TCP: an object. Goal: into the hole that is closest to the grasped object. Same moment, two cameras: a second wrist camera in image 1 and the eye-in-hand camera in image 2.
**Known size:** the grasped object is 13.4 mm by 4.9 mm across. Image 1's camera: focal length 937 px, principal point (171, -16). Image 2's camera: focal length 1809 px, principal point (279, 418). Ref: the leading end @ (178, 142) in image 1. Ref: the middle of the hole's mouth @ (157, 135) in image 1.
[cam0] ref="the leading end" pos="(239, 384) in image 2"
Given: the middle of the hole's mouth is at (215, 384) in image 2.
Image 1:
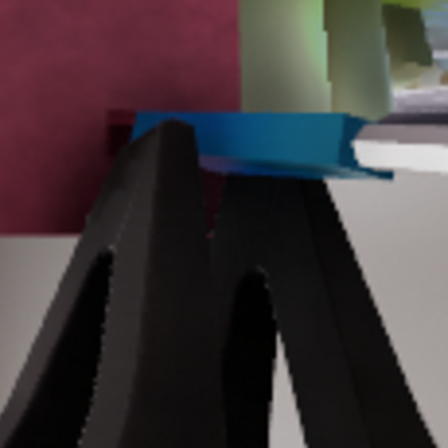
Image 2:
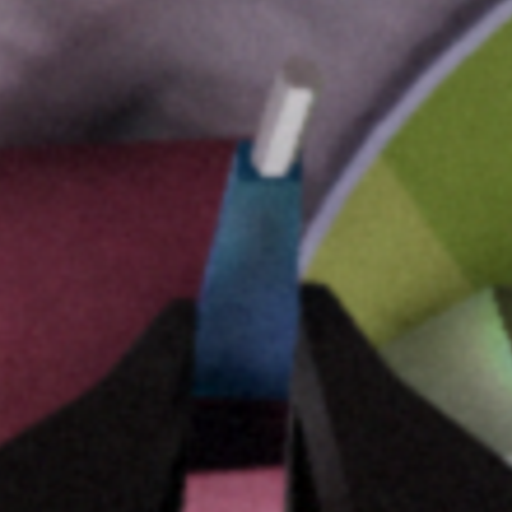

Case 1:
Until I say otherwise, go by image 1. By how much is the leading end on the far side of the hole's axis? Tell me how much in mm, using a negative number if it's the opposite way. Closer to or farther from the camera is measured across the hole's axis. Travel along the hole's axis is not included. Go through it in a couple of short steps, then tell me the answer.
Image 1: leading end at (178, 142), hole at (157, 135)
Image 2: leading end at (239, 384), hole at (215, 384)
Let g be the gap along the axis, d the offset away from image 1's camera, and s the offset downward in image 1
s ≈ 1.4 mm
In image 1 it looks 2.5 mm out along the axis: 0.46 g + 0.89 d - 0.01 s = 2.5
In image 2 it looks 2.8 mm across the axis (right is positive): 0.9 d + 0.43 s = 2.8
Solving: g = 0.7 mm, d = 2.4 mm
Final answer: 2.4
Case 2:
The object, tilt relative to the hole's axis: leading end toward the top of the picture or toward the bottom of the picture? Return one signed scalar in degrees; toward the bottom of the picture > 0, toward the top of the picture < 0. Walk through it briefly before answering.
Leading end at (178, 142)
30 mm back along its center line: (312, 147)
If it were straight, that would be at (316, 120)
The difference has a component of 26.0 px toward the bottom of the picture
At about 9.91 px/mm, that's 26.0 / 9.91 = 2.6 mm
Its back end leans asin(2.6 / 30) = 5° that way, so its leading end points toward the top of the picture
Final answer: -5
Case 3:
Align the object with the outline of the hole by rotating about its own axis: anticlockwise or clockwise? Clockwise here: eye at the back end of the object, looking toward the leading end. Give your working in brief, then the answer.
Across its leading end, its midline runs from (173, 161) to (182, 124)
Matched to the hole, that would run from (177, 161) to (178, 123)
So it's rolled about 11° clockwise
Final answer: Anticlockwise
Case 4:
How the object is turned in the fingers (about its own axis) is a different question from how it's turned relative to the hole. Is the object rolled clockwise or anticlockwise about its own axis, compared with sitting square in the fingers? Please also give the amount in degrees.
1° anticlockwise
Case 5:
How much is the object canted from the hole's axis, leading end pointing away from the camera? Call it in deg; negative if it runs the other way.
2
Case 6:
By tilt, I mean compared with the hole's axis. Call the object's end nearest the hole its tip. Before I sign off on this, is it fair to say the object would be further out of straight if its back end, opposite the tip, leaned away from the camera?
No
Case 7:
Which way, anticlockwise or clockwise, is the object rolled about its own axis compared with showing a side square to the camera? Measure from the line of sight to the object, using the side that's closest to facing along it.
Clockwise
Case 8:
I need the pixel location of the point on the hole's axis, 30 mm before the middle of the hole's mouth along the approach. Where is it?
(290, 110)
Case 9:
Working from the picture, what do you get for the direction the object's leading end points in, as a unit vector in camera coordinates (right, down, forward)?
[-0.45, 0.13, 0.88]
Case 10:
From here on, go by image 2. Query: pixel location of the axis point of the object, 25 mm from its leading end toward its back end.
(259, 253)
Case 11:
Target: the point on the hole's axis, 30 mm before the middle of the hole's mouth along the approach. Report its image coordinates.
(237, 203)
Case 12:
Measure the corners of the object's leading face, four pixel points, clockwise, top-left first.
(183, 361), (297, 371), (295, 406), (180, 396)
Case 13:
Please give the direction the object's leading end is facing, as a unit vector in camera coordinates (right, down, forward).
[-0.10, 0.53, 0.84]
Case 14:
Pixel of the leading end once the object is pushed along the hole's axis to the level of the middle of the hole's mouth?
(238, 388)
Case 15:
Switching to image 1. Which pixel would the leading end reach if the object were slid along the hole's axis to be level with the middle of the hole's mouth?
(174, 143)
